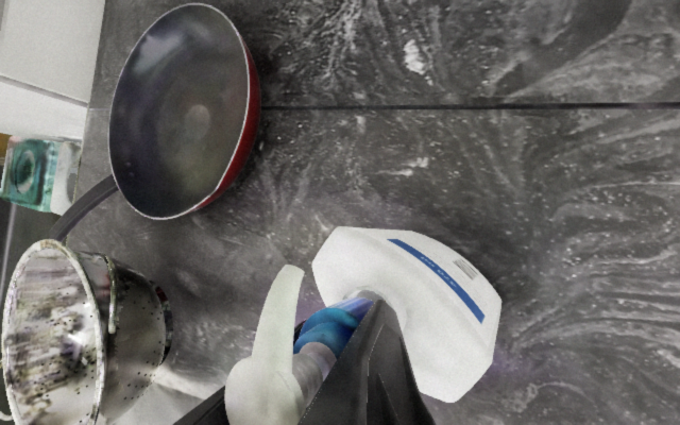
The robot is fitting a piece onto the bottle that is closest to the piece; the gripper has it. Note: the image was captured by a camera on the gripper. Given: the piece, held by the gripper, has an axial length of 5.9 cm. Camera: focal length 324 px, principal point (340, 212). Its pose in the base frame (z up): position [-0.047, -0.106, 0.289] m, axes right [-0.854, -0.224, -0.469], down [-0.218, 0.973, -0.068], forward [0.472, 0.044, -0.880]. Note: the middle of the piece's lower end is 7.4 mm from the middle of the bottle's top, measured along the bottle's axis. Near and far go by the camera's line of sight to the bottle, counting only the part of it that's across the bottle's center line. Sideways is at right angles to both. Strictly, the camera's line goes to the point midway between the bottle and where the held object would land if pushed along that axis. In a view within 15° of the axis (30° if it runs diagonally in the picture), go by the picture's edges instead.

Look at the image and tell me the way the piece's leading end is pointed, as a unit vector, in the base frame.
[0.01, -0.01, -1.00]
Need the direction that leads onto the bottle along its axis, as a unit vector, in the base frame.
[0.00, 0.00, -1.00]
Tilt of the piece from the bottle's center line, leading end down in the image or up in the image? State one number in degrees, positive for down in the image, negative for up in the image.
-0.5
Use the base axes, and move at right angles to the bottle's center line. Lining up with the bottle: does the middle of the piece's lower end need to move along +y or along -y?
-y
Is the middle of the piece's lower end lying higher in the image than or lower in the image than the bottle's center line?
lower
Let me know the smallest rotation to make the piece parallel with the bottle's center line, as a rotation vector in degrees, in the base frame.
[0, 0, 0]
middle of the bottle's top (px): (365, 318)
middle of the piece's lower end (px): (360, 335)
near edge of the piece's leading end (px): (391, 317)
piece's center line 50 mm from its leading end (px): (279, 390)
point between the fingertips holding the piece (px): (345, 315)
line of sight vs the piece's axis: 29.2°
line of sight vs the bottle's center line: 27.0°
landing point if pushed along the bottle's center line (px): (367, 331)
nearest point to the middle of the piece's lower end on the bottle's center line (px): (358, 322)
